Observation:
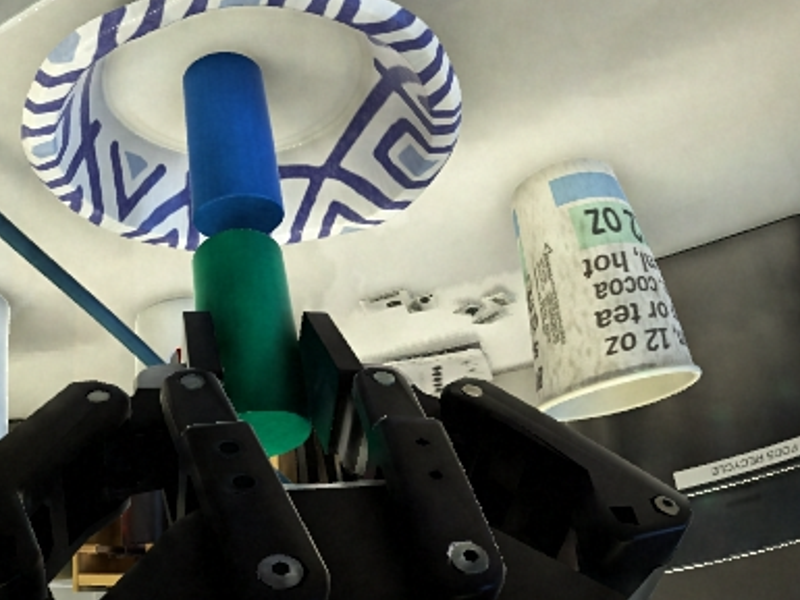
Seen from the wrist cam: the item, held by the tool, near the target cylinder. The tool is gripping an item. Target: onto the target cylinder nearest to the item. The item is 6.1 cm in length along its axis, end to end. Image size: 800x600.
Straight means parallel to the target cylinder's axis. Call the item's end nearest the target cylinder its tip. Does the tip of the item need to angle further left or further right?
Further right
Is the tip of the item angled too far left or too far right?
Too far left
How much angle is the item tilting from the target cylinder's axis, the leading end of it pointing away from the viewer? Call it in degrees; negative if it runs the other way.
15
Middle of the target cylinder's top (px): [238, 221]
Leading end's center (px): [237, 259]
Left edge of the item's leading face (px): [191, 264]
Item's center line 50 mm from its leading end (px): [253, 401]
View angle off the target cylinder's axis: 60°
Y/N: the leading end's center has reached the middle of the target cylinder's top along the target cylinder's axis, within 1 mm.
No
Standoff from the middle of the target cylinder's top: 12.5 mm
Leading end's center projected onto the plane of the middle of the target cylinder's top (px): [234, 224]
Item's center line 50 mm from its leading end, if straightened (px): [248, 419]
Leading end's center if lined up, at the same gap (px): [242, 256]
